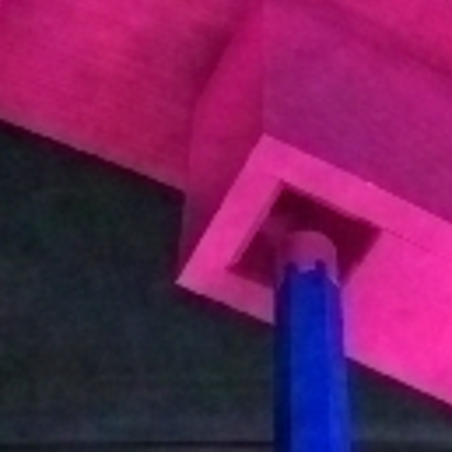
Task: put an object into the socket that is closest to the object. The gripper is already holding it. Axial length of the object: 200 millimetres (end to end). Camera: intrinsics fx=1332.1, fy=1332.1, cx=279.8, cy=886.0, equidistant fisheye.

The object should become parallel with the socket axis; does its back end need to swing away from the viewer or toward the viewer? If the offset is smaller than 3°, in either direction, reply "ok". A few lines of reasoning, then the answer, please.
If it were straight, the object would be seen about 29° from end-on
It's seen about 34° from end-on
Its back end leans 34 - 29 = 5° away from the viewer, so its leading end points toward the viewer
Answer: Toward
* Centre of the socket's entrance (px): [303, 248]
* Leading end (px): [306, 251]
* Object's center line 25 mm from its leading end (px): [309, 335]
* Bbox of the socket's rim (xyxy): [227, 182, 381, 311]
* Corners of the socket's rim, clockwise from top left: [280, 182], [381, 229], [325, 311], [227, 269]
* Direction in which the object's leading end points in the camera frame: [0.00, -0.88, 0.48]
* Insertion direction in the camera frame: [-0.01, -0.83, 0.56]
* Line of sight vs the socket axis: 29°
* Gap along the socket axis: 1.2 mm
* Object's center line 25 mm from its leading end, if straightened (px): [310, 324]
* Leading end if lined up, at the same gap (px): [304, 252]
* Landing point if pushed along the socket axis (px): [306, 248]
